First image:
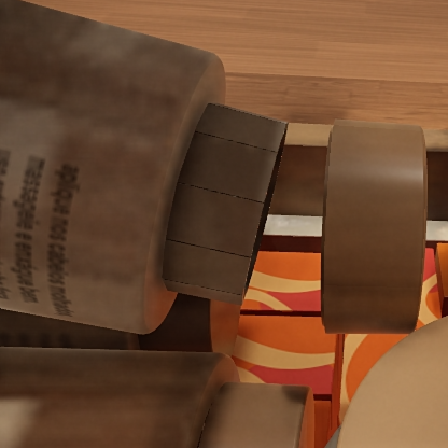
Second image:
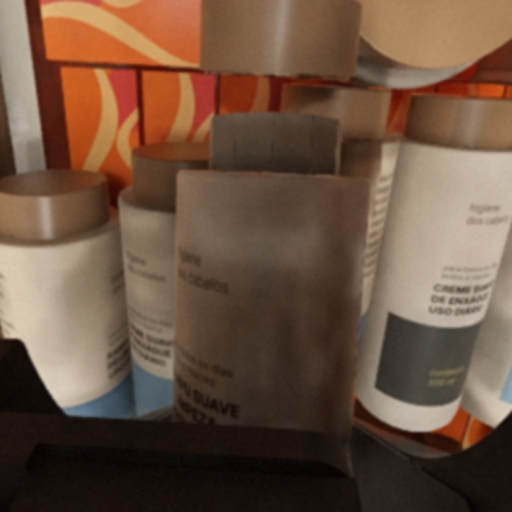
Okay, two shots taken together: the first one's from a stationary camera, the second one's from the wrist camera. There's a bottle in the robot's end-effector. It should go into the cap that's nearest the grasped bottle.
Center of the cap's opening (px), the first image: (328, 225)
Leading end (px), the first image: (266, 212)
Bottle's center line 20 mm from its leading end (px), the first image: (168, 189)
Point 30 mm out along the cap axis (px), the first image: (185, 220)
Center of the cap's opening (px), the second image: (276, 76)
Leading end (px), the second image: (275, 121)
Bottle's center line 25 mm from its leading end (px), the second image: (271, 204)
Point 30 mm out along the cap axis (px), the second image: (270, 174)
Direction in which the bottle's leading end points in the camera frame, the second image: [0.04, -0.99, -0.12]
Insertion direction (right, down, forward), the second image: [0.04, -0.94, -0.33]
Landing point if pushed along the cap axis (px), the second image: (278, 76)
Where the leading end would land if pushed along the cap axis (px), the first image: (328, 214)
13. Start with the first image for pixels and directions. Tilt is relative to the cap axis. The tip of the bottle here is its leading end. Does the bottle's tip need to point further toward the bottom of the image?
No
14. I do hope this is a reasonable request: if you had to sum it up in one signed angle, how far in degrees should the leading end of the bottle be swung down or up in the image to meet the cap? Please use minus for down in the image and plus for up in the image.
+11°
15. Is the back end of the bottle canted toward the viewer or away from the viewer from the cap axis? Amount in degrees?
7° toward
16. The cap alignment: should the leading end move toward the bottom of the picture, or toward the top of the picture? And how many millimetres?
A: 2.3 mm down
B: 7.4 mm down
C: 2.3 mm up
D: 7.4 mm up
A
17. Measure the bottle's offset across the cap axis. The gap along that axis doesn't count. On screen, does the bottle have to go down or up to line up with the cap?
Down
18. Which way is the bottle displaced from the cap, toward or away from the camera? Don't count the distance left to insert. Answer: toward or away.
toward
